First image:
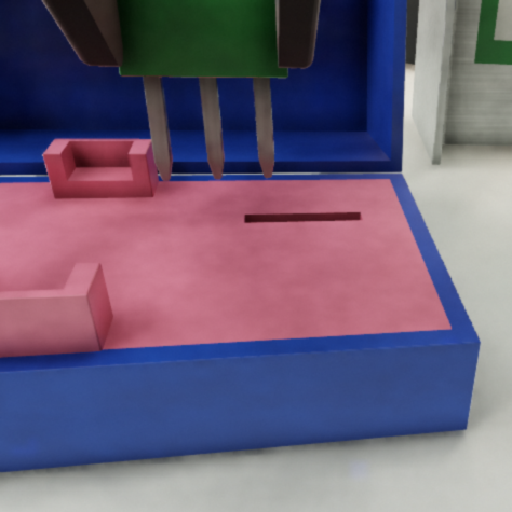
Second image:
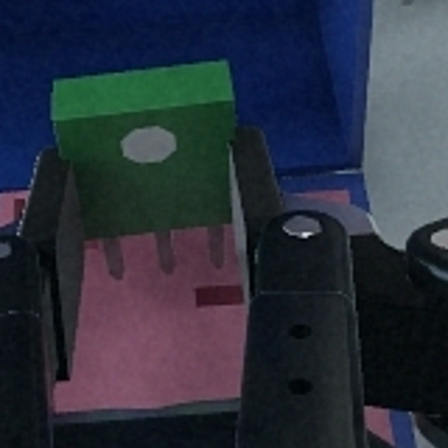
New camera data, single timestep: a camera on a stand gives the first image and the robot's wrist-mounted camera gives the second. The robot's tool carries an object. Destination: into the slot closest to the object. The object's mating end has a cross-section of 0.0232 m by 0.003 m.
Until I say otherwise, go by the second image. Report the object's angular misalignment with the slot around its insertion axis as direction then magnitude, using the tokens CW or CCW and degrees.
CCW 3

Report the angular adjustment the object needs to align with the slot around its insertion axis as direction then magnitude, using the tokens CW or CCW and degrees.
CW 3

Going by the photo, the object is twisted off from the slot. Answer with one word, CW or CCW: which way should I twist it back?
CW

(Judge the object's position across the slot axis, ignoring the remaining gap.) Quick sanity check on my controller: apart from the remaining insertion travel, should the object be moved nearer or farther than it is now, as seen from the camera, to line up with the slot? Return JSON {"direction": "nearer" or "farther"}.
{"direction": "nearer"}

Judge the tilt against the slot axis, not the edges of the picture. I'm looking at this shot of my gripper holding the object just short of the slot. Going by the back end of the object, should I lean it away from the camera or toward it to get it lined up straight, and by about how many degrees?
Toward the camera, 10°

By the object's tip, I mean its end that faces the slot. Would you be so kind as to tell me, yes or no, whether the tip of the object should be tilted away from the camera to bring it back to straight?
Yes

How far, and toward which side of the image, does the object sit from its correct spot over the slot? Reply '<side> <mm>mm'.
left 17.1mm

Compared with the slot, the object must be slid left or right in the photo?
Right

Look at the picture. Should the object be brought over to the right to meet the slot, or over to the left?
right
